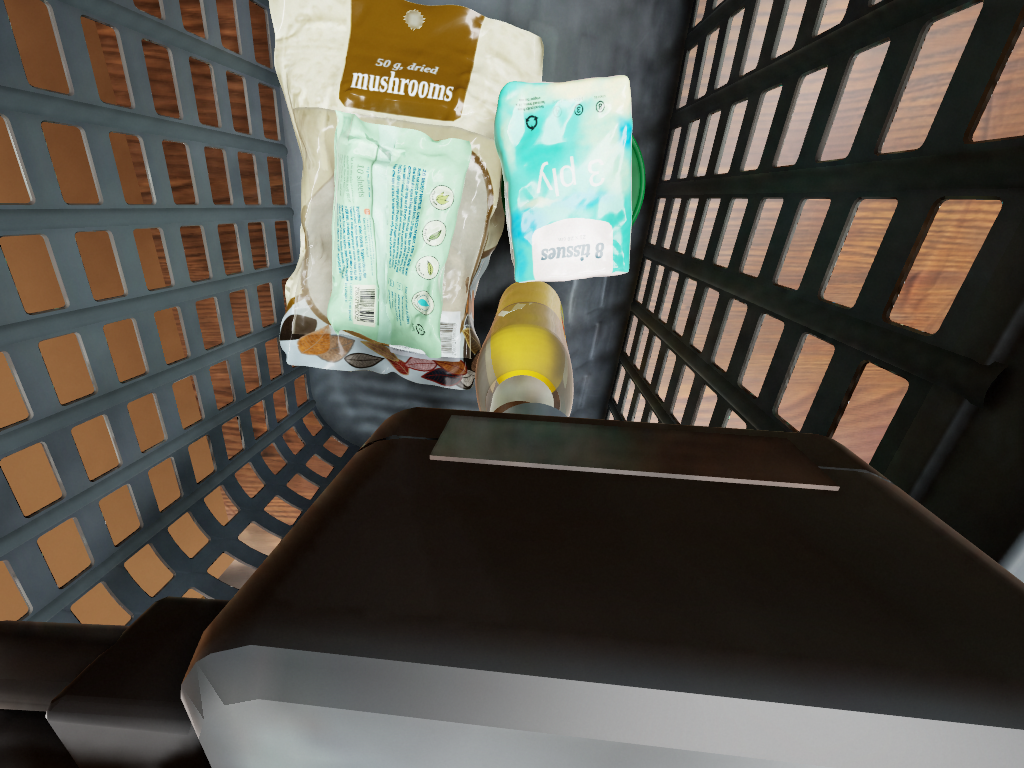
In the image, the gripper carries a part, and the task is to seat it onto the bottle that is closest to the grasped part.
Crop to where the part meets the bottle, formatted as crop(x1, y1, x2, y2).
crop(440, 350, 600, 510)
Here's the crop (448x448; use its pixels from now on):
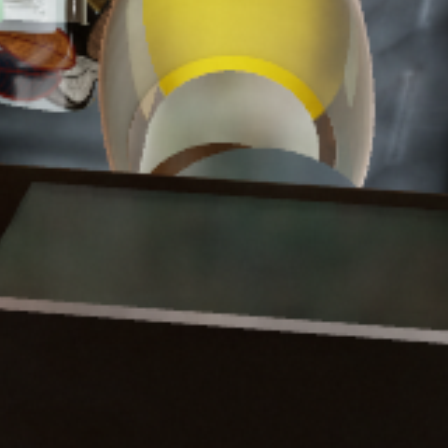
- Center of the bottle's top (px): (223, 231)
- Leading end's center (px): (260, 260)
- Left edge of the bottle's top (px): (128, 223)
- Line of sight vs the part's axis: 32°
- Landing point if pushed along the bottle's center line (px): (261, 218)
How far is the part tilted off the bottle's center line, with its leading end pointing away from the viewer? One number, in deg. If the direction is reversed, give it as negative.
0
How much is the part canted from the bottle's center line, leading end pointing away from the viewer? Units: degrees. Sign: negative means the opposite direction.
0
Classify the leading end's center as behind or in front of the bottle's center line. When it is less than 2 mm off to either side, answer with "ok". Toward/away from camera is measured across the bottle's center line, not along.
In front
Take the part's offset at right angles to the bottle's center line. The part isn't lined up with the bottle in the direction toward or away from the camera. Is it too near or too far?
Too near
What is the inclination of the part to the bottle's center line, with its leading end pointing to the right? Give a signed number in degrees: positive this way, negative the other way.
-1
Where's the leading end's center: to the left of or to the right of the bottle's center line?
Right
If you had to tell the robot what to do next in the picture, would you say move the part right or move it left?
I'd say move it left.
